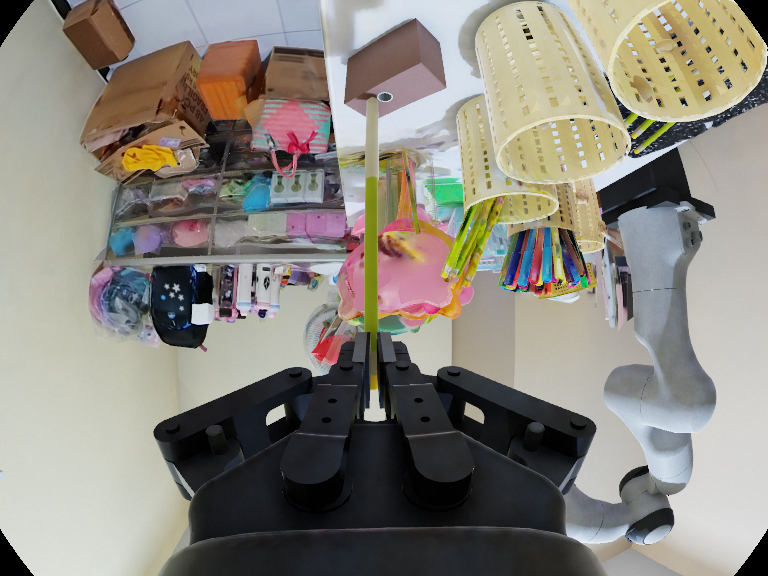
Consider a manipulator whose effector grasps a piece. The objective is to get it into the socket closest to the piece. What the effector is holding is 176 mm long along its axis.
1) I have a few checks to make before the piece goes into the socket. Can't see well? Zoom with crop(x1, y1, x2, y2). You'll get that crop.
crop(330, 50, 430, 150)
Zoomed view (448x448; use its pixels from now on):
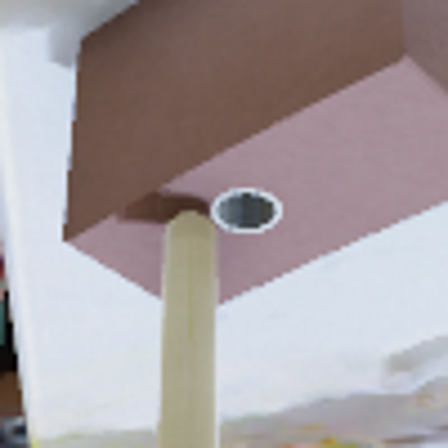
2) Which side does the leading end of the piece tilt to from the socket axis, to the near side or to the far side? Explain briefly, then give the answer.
If it were straight, the piece would be seen about 50° from end-on
It's seen about 46° from end-on
Its rear end leans 50 - 46 = 4° to the near side, so its leading end points to the far side
Answer: far side
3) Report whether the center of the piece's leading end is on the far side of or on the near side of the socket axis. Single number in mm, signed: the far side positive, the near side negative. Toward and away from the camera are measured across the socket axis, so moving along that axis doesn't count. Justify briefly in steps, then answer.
Leading end at (190,223), socket at (246,211)
Gap along the axis ≈ 2.8 mm
Pushed straight in, it lands at (191,209)
Its miss has a component of 1.6 px to the near side
Scale that way ≈ 4.14 px/mm
Offset = 1.6 / 4.14 = 0.4 mm
Answer: -0.4
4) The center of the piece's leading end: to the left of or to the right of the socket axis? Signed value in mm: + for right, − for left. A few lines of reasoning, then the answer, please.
Leading end at (190,223), socket at (246,211)
Gap along the axis ≈ 2.8 mm
Pushed straight in, it lands at (191,209)
Its miss has a component of 55.4 px left
Scale that way ≈ 6.8 px/mm
Offset = 55.4 / 6.8 = 8.1 mm
Answer: -8.1
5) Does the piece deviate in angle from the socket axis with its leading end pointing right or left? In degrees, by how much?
0°
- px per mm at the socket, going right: 6.8
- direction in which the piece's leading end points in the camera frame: [-0.01, -0.99, 0.17]
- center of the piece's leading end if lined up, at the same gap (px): (246,225)
